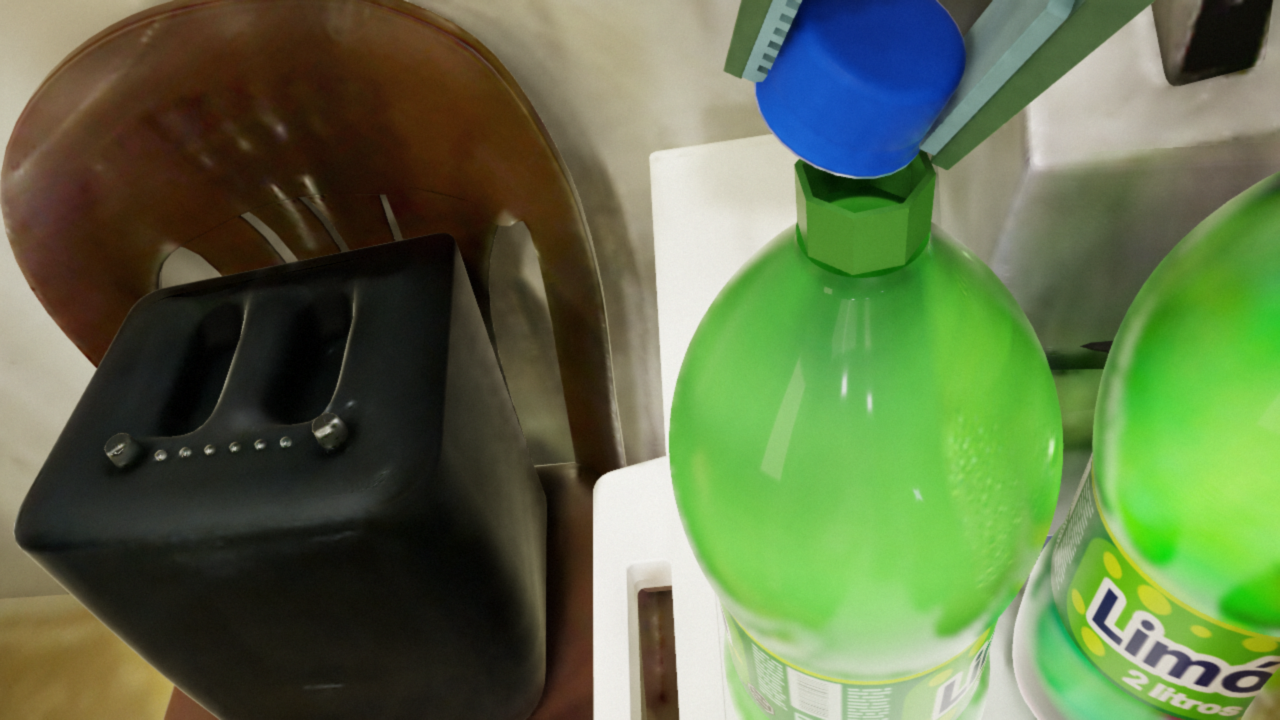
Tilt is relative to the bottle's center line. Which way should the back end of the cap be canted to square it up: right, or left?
It should be canted left.

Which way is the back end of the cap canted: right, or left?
It's canted right.

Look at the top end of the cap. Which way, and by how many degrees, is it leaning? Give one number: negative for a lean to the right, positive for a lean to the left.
-23°

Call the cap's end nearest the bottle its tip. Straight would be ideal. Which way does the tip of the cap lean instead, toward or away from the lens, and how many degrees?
Away from the lens, 6°

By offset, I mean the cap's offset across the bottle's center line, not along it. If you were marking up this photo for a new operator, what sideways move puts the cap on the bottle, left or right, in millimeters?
Right, 4 mm

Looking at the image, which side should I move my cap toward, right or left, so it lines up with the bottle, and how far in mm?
Right, 4 mm

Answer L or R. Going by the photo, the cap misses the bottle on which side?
L

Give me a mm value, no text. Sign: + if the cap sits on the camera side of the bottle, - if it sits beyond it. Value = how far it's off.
-3

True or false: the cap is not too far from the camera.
False
